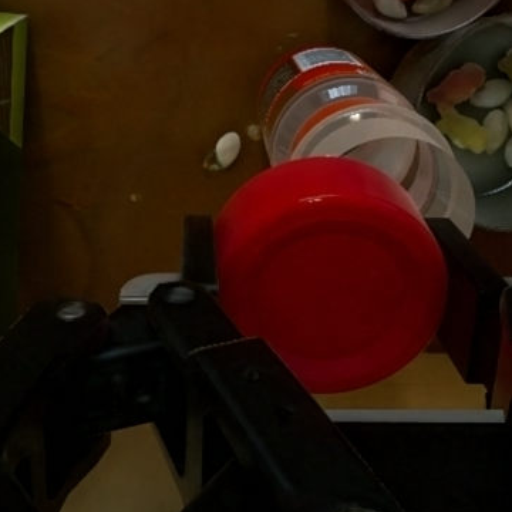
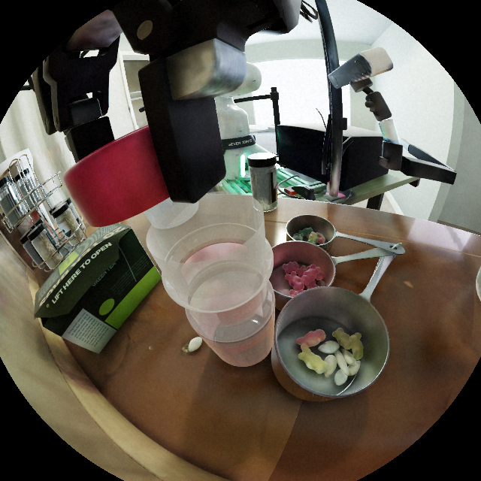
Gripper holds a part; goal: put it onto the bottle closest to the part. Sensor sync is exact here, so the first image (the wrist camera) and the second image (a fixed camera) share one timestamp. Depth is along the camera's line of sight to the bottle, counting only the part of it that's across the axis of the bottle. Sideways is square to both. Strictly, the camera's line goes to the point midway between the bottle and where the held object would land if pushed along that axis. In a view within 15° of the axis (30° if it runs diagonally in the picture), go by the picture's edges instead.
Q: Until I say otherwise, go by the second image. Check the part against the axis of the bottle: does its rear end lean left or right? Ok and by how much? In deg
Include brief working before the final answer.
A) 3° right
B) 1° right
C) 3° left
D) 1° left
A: Leading end at (142, 182)
20 mm back along its center line: (123, 136)
If it were straight, that would be at (126, 134)
The difference has a component of 3.0 px left
At about 2.74 px/mm, that's 3.0 / 2.74 = 1.1 mm
Its rear end leans asin(1.1 / 20) = 3° that way, so its leading end points right
Answer: C
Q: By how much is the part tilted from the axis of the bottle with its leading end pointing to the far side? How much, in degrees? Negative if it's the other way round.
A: 3
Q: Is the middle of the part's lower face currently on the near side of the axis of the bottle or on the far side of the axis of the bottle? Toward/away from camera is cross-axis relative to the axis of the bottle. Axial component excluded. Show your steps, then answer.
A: The second image: leading end at (142, 182), bottle at (213, 253)
The first image: leading end at (316, 255), bottle at (373, 192)
Let g be the gap along the axis, d the offset away from the second image's camera, and s the offset to the right in the second image
s ≈ -16.8 mm
In the second image it looks 34.5 mm out along the axis: 0.75 g + 0.66 d + 0.09 s = 34.5
In the first image it looks 5.9 mm out along the axis: 0.43 g - 0.88 d - 0.21 s = 5.9
Solving: g = 35.2 mm, d = 14.5 mm
Answer: far side
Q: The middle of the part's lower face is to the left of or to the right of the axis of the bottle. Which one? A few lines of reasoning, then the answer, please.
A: Leading end at (142, 182), bottle at (213, 253)
Gap along the axis ≈ 35.5 mm
Pushed straight on, it lands at (172, 249)
Its miss has a component of 36.5 px left
Scale that way ≈ 2.17 px/mm
Offset = 36.5 / 2.17 = 16.8 mm
Answer: left
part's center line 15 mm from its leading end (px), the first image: (326, 290)
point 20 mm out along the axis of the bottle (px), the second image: (201, 214)
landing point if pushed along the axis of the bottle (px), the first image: (297, 200)
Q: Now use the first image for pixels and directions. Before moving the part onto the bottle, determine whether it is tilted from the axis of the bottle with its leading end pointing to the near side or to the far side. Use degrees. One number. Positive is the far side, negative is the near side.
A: -4
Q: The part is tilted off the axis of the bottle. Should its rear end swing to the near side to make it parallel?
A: yes
